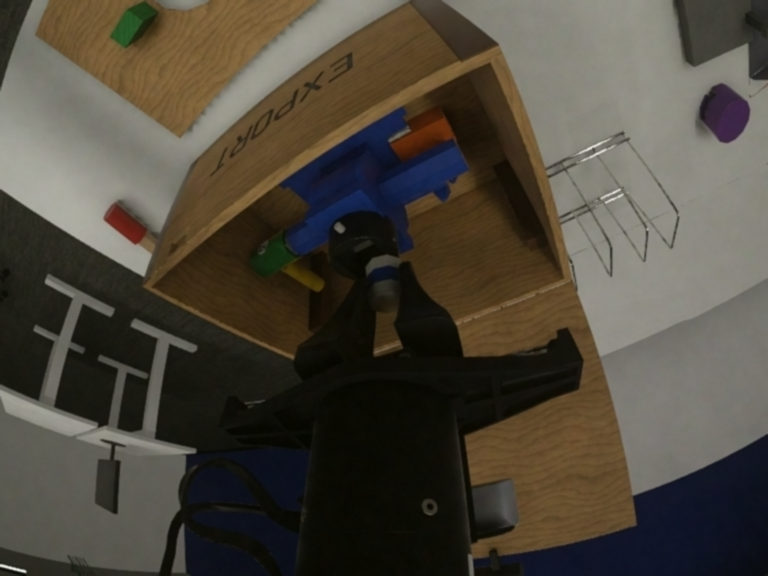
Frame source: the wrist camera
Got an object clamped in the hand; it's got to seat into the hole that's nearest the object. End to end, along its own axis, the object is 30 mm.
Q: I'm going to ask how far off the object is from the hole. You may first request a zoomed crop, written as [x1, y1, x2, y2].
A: [270, 170, 440, 340]
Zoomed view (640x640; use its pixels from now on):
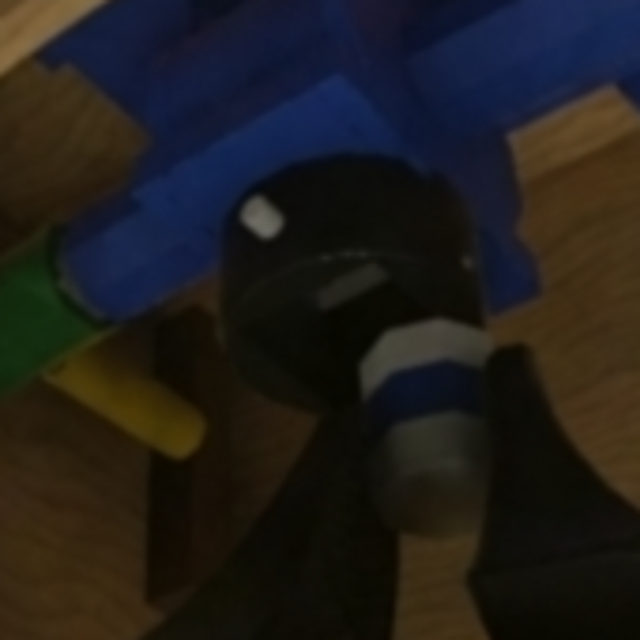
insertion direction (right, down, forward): [-0.09, -0.83, 0.56]
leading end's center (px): (430, 355)
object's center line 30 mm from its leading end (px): (448, 509)
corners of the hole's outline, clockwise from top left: (233, 330), (373, 260), (470, 353), (337, 412)
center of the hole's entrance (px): (354, 341)
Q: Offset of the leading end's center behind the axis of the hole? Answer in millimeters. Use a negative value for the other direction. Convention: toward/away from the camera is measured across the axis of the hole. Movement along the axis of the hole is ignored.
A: -1.8
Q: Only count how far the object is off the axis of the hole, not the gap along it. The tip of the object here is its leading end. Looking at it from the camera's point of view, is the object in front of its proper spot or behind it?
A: front
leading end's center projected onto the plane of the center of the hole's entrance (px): (427, 328)
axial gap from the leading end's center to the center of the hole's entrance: 5.7 mm
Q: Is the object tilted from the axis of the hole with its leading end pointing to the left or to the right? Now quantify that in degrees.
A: 0 deg
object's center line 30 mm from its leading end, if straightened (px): (447, 509)
